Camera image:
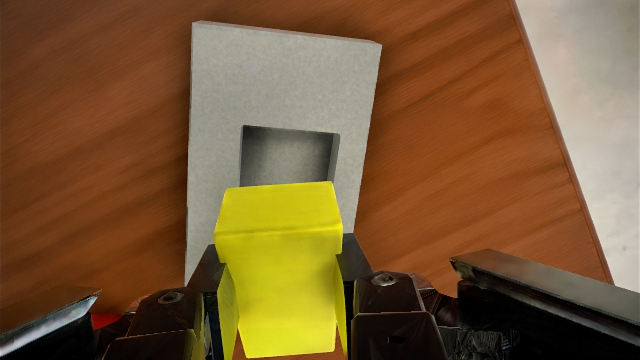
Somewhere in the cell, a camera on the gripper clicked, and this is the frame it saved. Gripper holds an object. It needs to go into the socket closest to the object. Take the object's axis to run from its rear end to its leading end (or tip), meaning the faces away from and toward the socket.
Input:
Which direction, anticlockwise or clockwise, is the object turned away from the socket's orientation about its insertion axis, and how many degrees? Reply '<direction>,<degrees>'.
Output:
anticlockwise,9
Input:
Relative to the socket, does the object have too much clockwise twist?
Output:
No.
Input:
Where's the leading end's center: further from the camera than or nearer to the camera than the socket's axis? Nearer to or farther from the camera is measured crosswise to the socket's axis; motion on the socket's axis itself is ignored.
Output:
further
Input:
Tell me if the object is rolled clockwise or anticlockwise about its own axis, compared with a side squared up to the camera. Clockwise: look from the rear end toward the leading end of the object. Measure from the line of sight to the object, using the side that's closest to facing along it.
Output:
anticlockwise
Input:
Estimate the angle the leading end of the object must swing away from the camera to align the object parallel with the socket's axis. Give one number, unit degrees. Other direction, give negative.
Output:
4
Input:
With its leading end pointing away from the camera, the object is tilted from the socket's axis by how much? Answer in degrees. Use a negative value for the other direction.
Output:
-4
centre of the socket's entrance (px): [283, 216]
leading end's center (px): [286, 272]
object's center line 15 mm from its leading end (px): [286, 304]
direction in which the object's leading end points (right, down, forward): [-0.07, -0.40, 0.91]
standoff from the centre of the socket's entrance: 29.1 mm
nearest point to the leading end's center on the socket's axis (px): [284, 256]
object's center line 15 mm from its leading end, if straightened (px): [287, 301]
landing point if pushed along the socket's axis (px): [284, 230]
